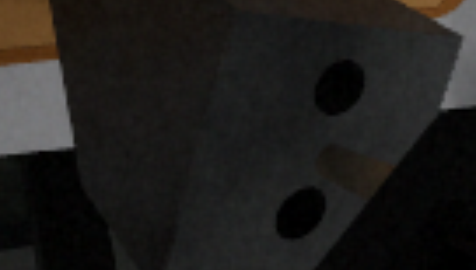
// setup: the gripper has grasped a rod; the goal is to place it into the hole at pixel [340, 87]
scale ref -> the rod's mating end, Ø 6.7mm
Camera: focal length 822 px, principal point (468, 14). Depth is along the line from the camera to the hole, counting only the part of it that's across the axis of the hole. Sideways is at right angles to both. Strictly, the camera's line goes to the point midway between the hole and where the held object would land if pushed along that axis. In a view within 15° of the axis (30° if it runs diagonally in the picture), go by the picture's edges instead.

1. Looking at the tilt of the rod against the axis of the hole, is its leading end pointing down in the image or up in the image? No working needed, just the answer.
Down
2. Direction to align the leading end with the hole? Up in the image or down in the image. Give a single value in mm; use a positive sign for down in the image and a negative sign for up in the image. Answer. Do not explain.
-9.4
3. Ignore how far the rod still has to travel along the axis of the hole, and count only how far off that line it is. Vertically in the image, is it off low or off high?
Low
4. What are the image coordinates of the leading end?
(327, 160)
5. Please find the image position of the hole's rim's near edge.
(322, 72)
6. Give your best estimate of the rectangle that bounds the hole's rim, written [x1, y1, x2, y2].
[314, 59, 365, 115]
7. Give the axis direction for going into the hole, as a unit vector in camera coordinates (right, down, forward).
[-0.65, -0.33, 0.68]
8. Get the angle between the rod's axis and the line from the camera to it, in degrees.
46 degrees
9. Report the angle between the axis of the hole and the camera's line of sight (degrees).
42 degrees
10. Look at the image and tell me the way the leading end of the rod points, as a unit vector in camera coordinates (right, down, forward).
[-0.77, -0.18, 0.61]
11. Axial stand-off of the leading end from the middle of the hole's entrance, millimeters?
6.2 mm
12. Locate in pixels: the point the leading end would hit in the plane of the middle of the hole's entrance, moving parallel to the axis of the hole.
(306, 141)
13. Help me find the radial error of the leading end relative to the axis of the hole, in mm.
9.5 mm
